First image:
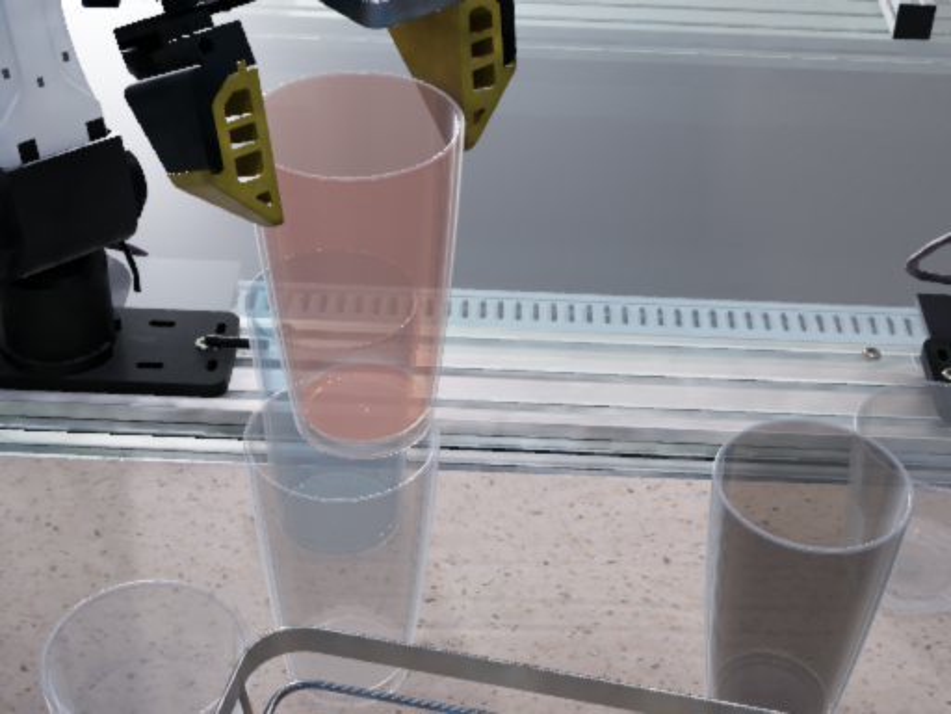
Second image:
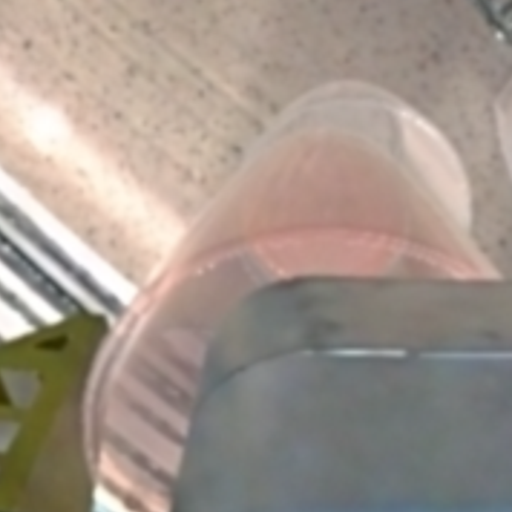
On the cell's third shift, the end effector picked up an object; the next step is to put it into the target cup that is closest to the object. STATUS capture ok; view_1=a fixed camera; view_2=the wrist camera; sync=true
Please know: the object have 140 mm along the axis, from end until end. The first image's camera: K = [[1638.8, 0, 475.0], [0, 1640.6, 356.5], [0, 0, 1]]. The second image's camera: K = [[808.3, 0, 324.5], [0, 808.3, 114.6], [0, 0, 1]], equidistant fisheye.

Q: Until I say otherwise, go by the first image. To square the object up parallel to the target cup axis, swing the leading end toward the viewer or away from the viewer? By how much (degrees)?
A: 0 degrees
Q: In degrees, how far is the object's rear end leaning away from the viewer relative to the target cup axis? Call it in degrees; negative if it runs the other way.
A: 0
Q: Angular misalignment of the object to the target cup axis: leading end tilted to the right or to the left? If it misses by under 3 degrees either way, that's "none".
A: none
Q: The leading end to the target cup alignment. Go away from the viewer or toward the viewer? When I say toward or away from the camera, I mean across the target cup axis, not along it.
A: Toward
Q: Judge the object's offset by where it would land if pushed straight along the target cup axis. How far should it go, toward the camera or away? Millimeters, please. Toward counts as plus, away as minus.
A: +2.6 mm
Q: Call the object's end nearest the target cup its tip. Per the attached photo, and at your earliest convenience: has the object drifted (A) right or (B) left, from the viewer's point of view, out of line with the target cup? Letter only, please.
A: A
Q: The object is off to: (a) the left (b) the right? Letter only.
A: b
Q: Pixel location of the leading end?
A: (364, 415)
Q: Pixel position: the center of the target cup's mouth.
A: (342, 435)
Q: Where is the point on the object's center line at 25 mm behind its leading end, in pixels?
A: (362, 368)
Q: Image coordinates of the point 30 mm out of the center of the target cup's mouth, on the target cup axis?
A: (340, 379)
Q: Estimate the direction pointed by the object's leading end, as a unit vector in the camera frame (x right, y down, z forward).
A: [-0.01, 0.80, 0.60]
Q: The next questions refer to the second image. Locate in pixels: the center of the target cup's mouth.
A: (351, 216)
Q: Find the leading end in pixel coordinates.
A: (324, 213)
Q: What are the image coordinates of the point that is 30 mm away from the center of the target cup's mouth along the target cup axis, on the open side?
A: (353, 244)
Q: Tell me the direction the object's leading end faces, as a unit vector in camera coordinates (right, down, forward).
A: [0.00, -0.18, 0.98]
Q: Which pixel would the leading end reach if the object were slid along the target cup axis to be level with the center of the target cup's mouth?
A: (324, 206)
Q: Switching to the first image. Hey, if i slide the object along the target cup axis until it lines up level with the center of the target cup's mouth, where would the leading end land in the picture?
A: (364, 431)
